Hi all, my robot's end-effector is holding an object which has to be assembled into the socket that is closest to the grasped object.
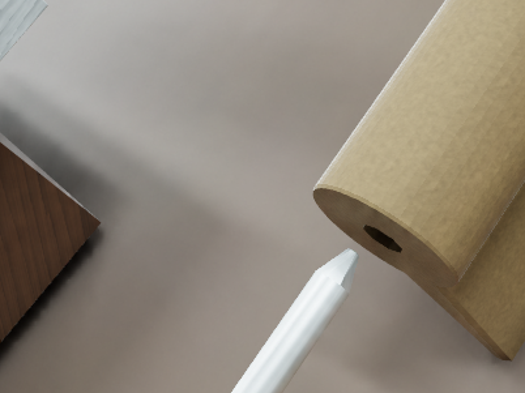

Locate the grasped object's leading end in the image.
[354, 251]
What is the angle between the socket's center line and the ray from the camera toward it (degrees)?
77
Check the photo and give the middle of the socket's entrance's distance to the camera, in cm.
16.9 cm
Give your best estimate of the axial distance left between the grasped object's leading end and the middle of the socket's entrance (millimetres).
4.9
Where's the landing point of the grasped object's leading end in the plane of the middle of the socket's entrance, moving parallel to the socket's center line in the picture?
[369, 229]
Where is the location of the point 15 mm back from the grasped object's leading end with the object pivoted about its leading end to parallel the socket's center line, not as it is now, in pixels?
[306, 321]
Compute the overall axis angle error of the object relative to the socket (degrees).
1
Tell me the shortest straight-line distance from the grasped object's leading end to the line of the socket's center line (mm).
2.8
